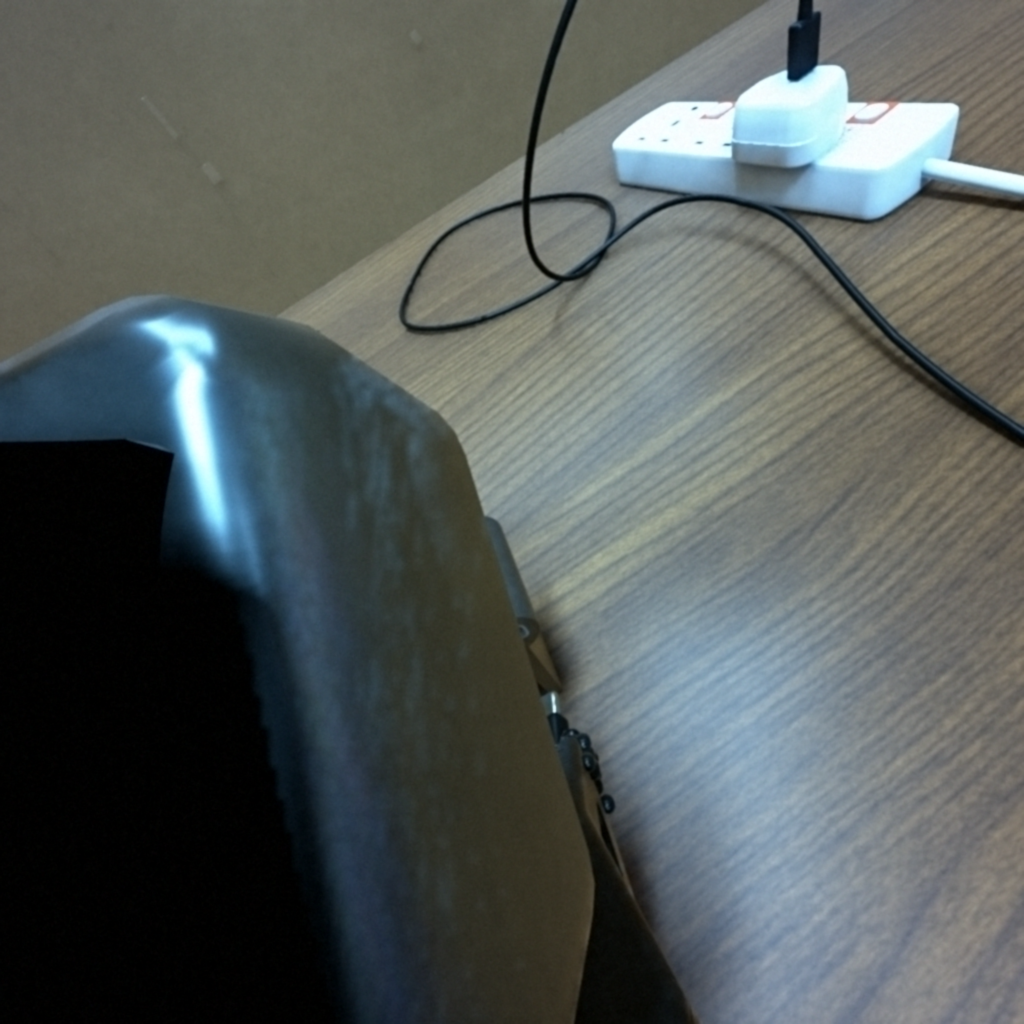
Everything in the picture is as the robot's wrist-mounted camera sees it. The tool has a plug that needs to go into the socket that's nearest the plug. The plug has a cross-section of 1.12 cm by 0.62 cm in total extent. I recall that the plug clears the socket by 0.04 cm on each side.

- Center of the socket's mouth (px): (505, 639)
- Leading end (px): (545, 696)
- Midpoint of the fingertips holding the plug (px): (541, 768)
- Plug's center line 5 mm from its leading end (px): (546, 712)
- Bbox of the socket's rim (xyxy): [482, 624, 528, 652]
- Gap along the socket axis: 17.8 mm
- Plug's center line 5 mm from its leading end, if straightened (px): (551, 713)
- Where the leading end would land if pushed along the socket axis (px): (525, 641)
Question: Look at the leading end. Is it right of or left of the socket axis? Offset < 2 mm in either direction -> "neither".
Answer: Right
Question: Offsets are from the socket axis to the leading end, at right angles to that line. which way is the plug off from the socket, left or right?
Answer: right
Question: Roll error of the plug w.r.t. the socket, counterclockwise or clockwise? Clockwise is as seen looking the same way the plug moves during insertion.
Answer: Counterclockwise
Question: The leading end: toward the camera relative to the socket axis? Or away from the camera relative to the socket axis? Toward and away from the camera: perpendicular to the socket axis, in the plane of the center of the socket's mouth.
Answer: Away
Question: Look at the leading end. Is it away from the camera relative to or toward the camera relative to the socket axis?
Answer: Away
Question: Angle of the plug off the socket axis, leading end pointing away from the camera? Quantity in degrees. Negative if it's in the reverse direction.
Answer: 13
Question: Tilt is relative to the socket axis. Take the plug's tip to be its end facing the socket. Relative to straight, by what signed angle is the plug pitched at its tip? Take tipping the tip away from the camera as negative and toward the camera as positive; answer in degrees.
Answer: -13°
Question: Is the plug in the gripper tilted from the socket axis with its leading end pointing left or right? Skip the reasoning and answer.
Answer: Right
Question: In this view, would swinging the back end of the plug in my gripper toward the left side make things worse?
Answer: Yes
